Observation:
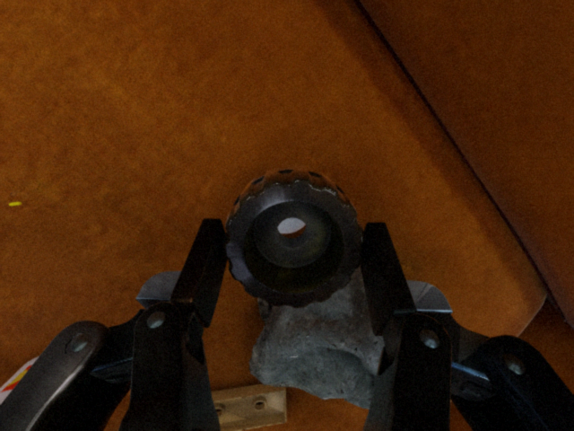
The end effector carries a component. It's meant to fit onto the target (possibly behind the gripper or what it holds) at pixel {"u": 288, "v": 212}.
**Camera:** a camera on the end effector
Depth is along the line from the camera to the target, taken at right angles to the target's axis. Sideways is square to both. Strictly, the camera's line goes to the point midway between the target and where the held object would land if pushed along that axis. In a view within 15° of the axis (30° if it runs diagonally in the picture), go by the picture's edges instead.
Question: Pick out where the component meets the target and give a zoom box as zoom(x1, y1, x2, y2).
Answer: zoom(190, 100, 380, 290)
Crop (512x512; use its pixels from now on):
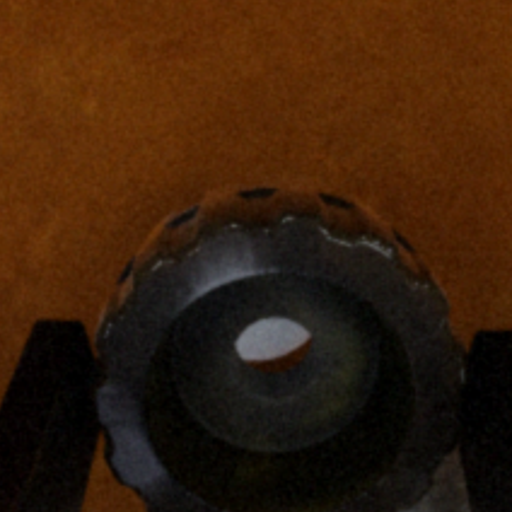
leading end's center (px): (273, 334)
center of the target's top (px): (264, 303)
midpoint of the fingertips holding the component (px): (284, 342)
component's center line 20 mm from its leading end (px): (276, 375)
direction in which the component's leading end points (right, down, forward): [-0.01, -0.30, 0.95]
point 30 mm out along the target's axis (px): (287, 355)
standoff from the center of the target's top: 9 mm
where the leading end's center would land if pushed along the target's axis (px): (267, 321)
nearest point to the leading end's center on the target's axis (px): (269, 316)
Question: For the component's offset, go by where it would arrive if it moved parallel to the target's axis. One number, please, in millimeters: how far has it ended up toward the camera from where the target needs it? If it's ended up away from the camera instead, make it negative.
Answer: -4 mm
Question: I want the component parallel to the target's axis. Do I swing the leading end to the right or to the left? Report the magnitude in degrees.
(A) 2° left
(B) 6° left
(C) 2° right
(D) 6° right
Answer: B
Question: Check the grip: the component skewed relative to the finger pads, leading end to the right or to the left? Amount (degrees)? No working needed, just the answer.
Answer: 3° left
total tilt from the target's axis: 6°
